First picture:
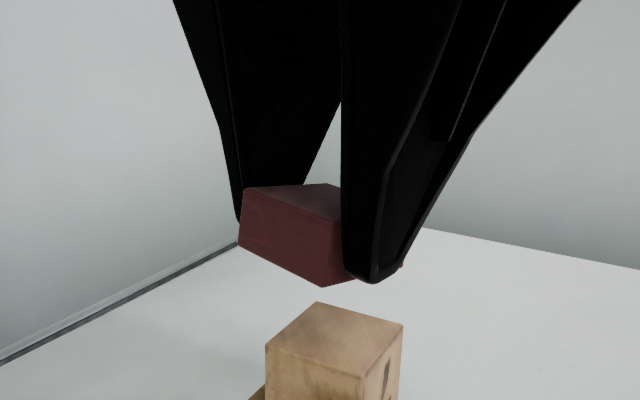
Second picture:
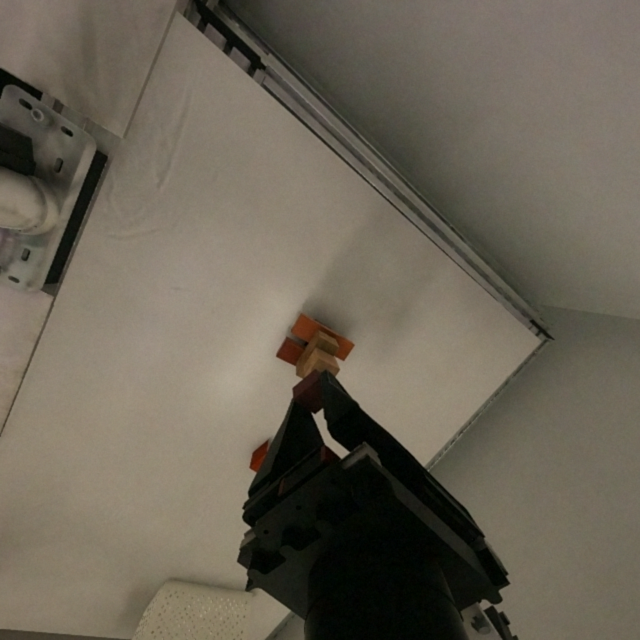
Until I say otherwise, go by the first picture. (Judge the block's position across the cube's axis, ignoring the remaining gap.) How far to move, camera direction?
12.5 mm away from the camera.

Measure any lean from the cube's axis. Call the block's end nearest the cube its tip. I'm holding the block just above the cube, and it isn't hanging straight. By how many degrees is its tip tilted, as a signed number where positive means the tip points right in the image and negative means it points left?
-7°

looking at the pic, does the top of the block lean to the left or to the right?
right

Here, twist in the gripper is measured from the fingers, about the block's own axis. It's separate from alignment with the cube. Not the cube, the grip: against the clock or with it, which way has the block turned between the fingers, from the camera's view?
with

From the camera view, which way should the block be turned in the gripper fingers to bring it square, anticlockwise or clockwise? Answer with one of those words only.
anticlockwise

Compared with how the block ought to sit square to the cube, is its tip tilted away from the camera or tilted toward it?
Toward it

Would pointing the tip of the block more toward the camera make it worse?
Yes

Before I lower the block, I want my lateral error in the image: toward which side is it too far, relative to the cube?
The left.

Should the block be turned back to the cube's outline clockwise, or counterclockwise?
counterclockwise

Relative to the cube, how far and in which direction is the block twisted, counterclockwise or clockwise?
It's twisted 16° clockwise.
